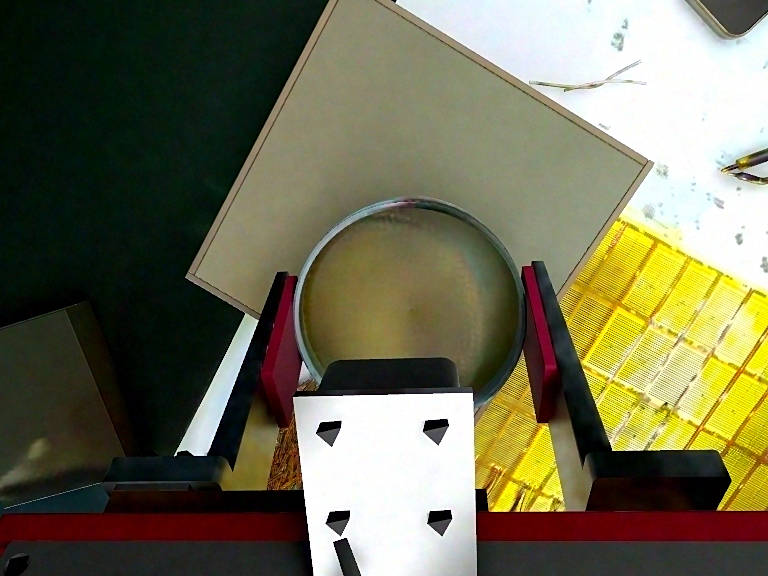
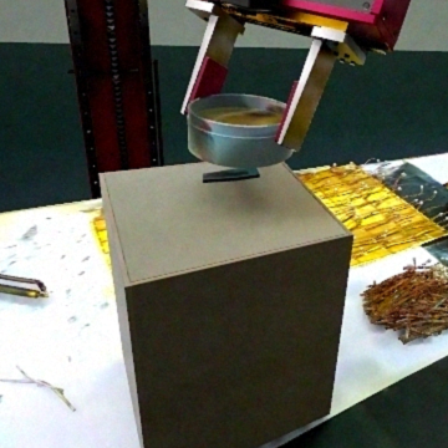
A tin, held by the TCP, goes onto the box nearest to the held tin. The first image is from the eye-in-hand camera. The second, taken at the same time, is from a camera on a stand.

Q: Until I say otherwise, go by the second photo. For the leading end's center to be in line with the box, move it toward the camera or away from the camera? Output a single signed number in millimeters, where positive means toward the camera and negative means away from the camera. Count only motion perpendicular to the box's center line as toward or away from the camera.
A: +18.7
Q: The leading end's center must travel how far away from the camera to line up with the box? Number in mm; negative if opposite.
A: -18.7
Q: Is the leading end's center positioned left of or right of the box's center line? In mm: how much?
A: Right, 13.8 mm
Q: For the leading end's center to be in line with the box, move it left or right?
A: Left
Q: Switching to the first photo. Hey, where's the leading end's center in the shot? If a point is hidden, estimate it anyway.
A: [411, 298]
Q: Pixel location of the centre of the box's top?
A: [408, 223]
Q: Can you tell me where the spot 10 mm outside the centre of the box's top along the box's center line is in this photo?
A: [407, 225]
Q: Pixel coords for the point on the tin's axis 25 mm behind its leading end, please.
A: [408, 317]
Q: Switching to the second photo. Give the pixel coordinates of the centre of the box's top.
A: [221, 202]
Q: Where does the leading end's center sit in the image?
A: [242, 148]
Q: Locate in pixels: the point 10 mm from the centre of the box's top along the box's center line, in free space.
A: [221, 189]
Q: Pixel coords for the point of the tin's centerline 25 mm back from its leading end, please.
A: [243, 114]
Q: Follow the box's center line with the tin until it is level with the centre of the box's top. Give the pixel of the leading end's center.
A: [241, 189]
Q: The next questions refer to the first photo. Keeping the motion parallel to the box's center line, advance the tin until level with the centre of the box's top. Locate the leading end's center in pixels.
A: [414, 281]
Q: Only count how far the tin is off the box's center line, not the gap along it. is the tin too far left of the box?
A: no
